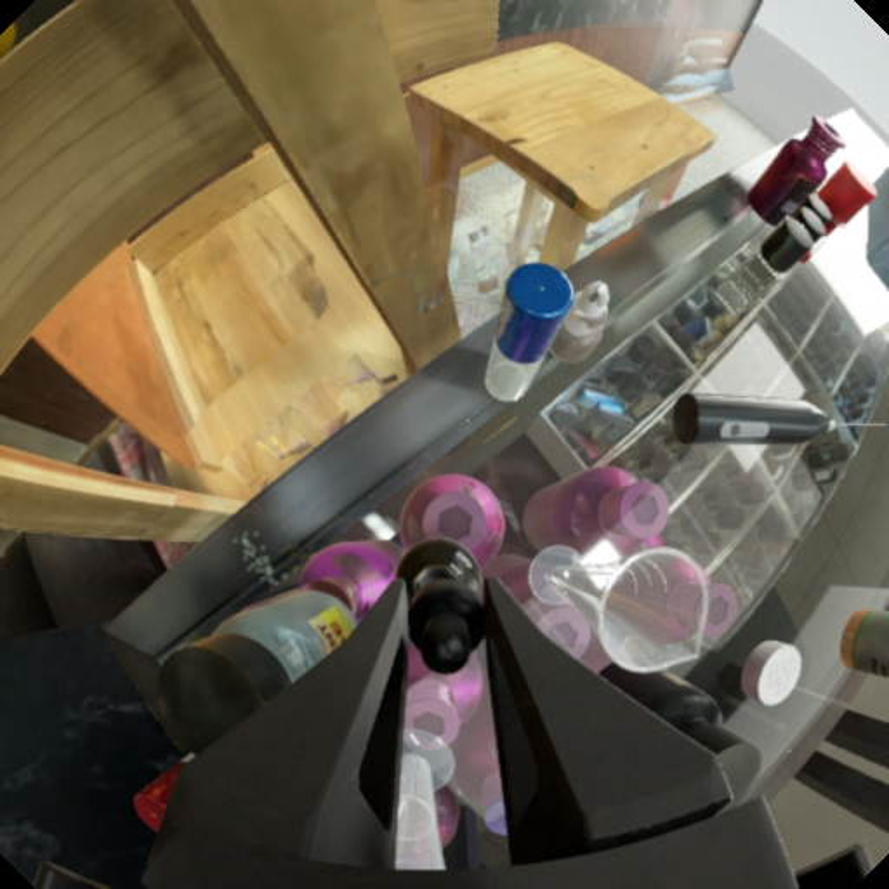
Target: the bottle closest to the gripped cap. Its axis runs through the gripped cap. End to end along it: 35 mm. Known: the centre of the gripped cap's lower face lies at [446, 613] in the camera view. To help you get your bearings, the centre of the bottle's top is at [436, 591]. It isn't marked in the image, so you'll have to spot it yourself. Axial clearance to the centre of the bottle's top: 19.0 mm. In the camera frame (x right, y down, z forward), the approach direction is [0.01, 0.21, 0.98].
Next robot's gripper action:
Swing the gripped cap's tail end 6° up in the image, pivoting on its leading end. Move the gripped cap 3.6 mm left and 4.1 mm up in the image. Then slide it straight on.

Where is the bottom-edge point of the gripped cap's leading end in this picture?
[446, 646]

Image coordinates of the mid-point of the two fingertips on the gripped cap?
[445, 595]

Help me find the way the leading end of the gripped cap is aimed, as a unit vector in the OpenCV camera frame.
[0.01, 0.10, 1.00]

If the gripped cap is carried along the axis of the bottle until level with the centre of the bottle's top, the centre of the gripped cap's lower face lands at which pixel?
[446, 602]
